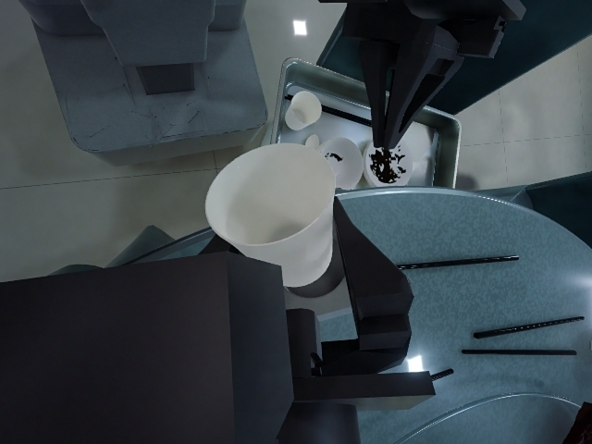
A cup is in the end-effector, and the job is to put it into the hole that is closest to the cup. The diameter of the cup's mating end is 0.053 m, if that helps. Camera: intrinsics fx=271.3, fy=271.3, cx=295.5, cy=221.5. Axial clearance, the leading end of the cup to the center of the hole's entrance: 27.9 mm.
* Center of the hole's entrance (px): x=310, y=260
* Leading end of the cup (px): x=297, y=254
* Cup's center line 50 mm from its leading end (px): x=279, y=213
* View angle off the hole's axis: 19°
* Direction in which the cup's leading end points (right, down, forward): [0.21, 0.57, 0.80]
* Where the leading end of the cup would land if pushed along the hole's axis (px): x=304, y=265

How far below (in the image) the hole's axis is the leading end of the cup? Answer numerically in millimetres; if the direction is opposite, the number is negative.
3.6

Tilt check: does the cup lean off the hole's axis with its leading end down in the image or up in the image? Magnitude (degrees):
Down, 10°

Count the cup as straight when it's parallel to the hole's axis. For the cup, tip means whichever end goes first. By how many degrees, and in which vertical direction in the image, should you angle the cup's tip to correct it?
10° up
